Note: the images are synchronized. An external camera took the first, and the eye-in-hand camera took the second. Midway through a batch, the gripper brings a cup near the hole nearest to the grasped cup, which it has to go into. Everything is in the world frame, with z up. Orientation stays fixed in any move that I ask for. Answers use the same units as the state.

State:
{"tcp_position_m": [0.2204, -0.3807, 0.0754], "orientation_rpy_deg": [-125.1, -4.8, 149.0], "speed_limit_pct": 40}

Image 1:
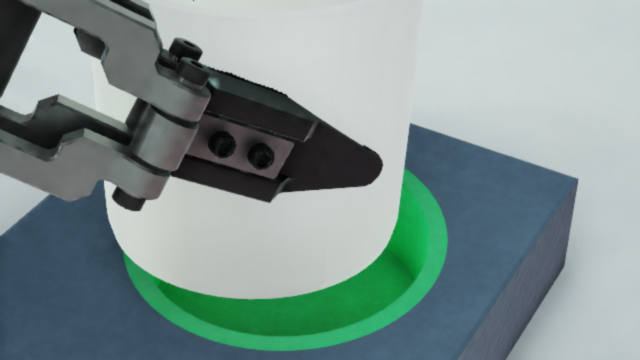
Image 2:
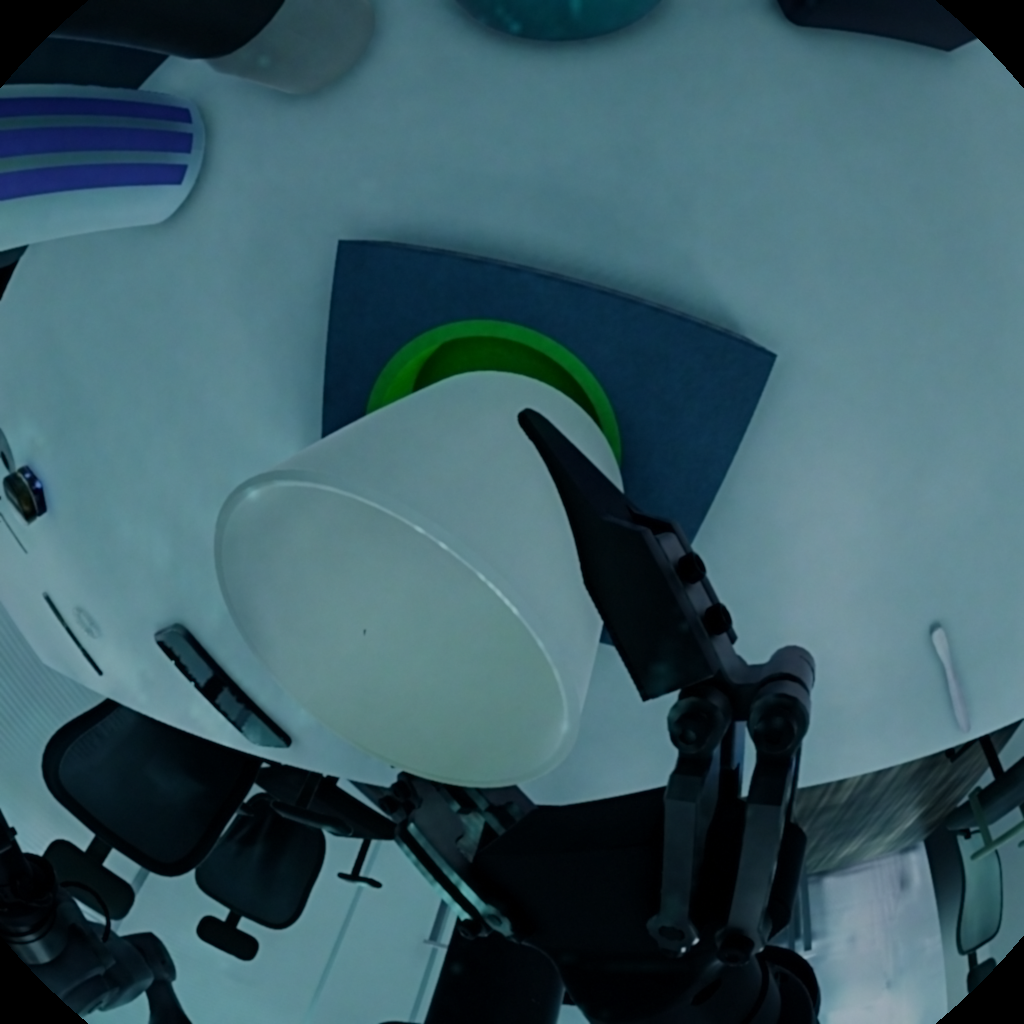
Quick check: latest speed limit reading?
40%

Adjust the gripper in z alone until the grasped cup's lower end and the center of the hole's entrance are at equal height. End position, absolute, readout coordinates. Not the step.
[0.2204, -0.3807, 0.0639]
